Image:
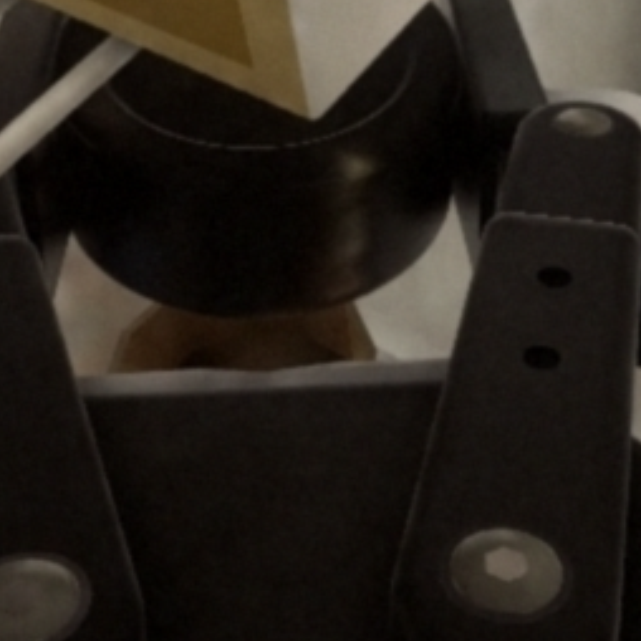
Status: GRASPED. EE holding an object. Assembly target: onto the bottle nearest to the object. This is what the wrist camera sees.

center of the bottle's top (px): (239, 370)
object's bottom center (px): (259, 177)
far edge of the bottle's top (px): (216, 267)
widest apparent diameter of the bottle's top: 277 px
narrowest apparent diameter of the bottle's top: 222 px
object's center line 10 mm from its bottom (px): (257, 108)
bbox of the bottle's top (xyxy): [103, 263, 375, 493]
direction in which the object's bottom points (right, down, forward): [-0.04, 0.81, 0.58]
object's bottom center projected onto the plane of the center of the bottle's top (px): (307, 405)
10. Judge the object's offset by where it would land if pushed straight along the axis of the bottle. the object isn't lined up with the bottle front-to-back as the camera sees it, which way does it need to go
back, away from the camera
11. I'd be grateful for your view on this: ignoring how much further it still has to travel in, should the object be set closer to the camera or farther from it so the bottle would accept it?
farther
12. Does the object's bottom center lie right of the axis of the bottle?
yes
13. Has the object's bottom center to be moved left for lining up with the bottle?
yes
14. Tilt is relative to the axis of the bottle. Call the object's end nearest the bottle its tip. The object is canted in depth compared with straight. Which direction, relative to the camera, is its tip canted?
Toward the camera
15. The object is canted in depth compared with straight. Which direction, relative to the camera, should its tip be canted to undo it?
Away from the camera
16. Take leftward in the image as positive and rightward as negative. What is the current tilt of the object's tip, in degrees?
8°
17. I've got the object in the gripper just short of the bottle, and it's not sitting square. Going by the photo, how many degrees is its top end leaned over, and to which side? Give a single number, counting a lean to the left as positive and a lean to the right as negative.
-8°
